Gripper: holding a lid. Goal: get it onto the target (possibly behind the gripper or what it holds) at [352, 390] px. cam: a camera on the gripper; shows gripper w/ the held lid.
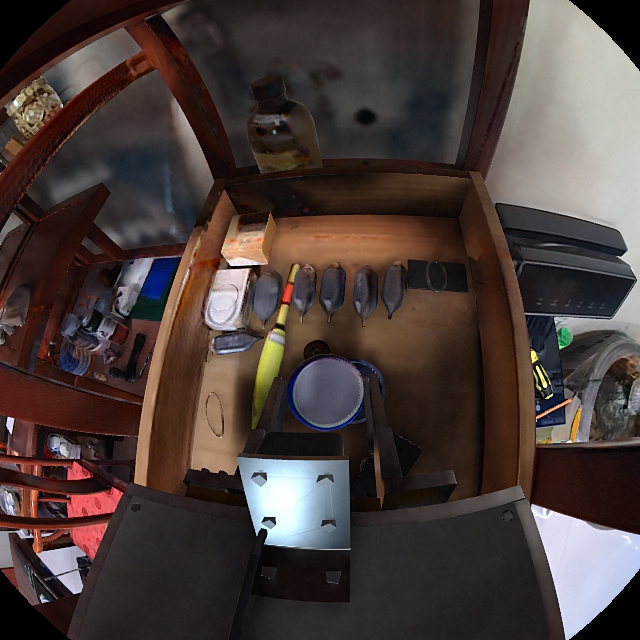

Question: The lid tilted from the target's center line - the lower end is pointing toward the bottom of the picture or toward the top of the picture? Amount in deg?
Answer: 5° down
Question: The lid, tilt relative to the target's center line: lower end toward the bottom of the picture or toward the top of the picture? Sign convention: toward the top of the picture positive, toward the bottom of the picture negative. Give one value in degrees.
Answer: -5
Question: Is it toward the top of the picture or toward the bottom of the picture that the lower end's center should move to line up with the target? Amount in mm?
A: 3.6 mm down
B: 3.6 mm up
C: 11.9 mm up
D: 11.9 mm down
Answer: B
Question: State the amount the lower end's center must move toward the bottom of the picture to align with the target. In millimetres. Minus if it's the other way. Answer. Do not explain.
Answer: -3.6
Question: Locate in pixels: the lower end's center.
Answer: [326, 392]
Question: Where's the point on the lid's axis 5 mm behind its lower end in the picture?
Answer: [325, 390]
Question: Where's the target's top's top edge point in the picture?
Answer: [351, 358]
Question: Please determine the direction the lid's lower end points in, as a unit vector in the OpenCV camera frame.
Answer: [0.11, 0.46, 0.88]
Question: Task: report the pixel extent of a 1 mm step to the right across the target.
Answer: 1.5
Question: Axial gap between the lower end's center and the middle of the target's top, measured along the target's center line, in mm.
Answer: Hard to tell from nearly end-on: about 2 to 22 mm. A side view would settle it.
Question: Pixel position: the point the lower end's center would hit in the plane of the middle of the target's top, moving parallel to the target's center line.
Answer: [329, 396]
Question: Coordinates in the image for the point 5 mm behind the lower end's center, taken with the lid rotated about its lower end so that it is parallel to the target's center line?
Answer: [325, 391]
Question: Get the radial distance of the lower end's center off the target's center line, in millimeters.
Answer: 15.4
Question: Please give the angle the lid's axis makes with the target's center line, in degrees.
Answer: 5
